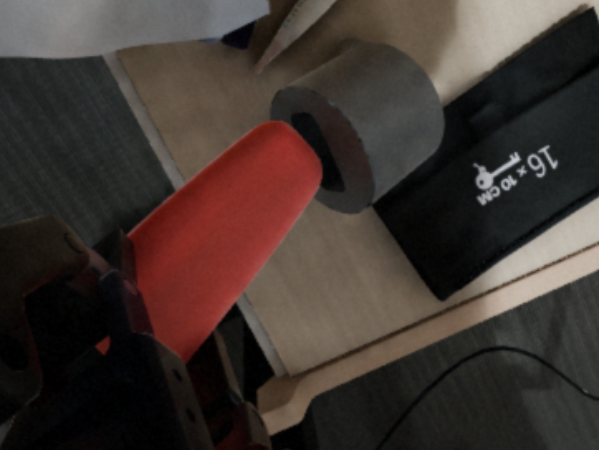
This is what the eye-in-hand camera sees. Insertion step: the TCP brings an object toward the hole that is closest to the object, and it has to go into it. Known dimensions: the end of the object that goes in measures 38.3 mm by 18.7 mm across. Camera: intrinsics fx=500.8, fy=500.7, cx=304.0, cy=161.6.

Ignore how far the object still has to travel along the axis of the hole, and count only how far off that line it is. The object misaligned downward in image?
No
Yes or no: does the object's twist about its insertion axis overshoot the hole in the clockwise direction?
No
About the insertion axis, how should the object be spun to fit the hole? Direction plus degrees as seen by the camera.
CW 14°
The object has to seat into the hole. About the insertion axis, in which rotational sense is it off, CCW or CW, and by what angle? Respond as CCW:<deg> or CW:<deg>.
CCW:14
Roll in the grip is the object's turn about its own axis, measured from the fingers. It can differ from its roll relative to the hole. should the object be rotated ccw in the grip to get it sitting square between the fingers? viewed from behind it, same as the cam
no
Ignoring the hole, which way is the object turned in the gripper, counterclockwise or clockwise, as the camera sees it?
It's turned counterclockwise in the gripper.
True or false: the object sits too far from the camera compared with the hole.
False
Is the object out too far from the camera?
No
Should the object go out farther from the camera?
Yes
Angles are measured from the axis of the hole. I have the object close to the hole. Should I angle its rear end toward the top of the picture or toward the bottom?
Top
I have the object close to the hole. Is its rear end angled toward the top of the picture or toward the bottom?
Bottom
